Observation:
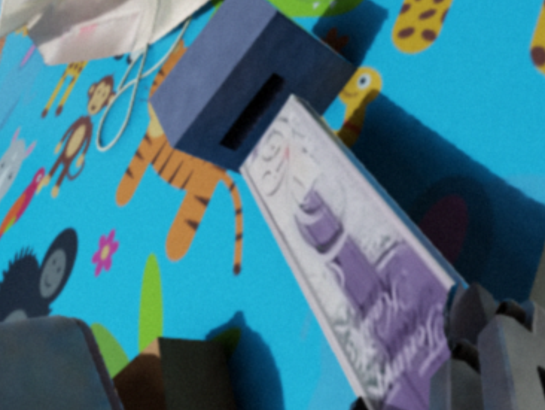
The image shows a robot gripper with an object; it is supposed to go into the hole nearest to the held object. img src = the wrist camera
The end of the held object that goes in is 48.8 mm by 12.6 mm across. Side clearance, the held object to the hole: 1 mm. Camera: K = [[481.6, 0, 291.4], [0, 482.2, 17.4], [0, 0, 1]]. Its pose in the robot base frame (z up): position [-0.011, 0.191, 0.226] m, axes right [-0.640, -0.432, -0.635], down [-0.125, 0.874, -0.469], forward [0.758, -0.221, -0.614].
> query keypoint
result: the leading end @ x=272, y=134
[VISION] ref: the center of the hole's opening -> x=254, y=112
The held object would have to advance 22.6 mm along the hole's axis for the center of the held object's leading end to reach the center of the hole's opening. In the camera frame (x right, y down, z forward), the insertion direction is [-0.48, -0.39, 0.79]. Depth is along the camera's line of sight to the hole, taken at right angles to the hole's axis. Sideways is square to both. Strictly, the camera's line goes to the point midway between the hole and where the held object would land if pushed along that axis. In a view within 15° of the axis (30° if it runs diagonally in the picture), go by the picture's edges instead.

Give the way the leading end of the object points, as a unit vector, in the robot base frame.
[0.94, -0.31, -0.10]
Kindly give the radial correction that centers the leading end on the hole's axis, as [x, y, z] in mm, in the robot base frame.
[0.2, 0.6, 0.0]
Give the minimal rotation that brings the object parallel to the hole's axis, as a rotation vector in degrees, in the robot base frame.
[-2, -5, 1]
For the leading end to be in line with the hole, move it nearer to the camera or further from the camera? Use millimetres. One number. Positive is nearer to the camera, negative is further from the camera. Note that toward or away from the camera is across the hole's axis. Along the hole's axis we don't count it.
-0.2
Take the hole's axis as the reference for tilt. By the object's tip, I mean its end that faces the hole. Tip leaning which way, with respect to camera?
Away from the camera.
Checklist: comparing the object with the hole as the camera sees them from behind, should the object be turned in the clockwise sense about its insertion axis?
Yes
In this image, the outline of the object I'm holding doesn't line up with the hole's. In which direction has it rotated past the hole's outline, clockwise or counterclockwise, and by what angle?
Counterclockwise, 3°.
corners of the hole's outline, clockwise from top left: x=273, y=71, x=289, y=81, x=236, y=151, x=217, y=143
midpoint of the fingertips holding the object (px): x=419, y=349
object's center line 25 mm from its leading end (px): x=292, y=163
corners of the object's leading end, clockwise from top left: x=291, y=93, x=307, y=101, x=254, y=174, x=238, y=168
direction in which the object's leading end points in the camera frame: [-0.41, -0.35, 0.84]
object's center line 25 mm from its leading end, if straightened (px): x=295, y=164
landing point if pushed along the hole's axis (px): x=255, y=111
